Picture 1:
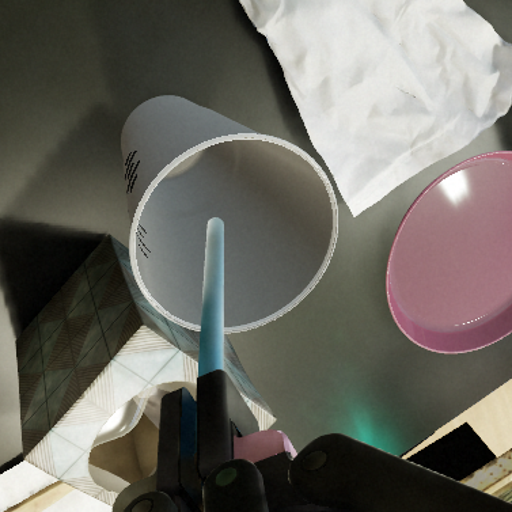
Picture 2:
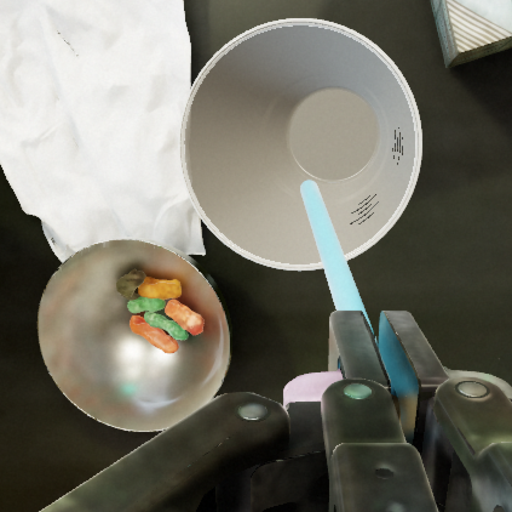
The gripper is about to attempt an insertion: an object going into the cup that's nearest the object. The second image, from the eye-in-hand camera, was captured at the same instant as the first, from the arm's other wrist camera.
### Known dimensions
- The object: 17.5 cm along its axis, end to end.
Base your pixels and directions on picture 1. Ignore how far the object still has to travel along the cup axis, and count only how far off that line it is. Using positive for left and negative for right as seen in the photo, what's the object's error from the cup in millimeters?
+11.1 mm

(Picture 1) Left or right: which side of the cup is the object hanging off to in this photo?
left

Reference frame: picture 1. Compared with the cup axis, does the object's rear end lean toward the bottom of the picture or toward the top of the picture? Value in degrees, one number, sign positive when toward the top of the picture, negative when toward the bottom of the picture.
4

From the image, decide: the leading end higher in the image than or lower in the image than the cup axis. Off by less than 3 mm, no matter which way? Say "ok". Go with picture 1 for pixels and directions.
Higher

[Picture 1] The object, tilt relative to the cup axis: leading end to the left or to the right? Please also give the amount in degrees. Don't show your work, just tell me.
16° right

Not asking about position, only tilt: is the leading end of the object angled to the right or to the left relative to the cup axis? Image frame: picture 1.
Right
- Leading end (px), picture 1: (215, 224)
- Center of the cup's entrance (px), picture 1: (238, 240)
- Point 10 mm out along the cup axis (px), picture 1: (245, 249)
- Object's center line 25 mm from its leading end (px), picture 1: (214, 245)
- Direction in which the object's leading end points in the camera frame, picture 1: [-0.06, -0.50, 0.87]
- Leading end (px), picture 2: (308, 188)
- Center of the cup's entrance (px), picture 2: (296, 150)
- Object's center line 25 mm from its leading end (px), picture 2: (315, 207)
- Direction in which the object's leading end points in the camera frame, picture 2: [-0.06, -0.45, 0.89]
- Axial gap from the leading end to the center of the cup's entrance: 3.4 mm
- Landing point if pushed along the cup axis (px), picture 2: (309, 187)
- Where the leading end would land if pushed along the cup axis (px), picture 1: (213, 221)

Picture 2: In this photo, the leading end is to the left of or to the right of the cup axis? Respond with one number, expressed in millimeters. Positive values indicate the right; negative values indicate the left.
5.4
